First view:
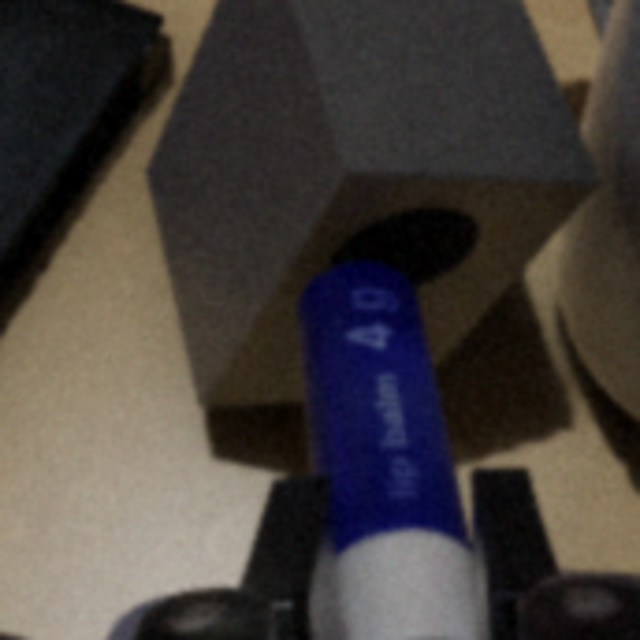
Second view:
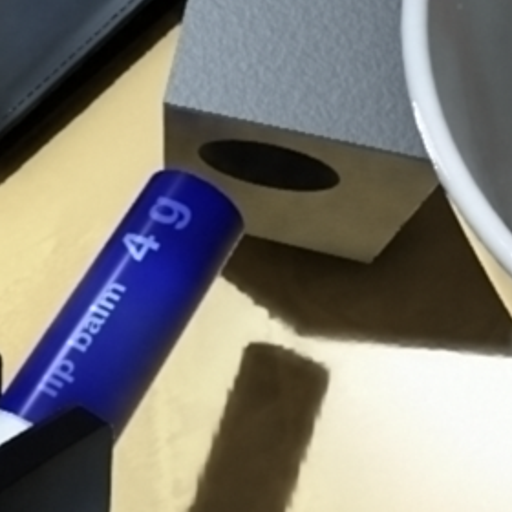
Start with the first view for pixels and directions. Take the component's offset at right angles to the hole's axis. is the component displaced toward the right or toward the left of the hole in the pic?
toward the left
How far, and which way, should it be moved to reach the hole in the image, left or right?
9.8 mm right
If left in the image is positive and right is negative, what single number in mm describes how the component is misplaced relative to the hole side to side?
+9.8 mm
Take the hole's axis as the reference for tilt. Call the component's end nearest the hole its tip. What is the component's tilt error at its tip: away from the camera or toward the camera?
The tip is off by 23° away from the camera.
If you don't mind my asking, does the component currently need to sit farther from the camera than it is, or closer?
farther
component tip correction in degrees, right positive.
-4
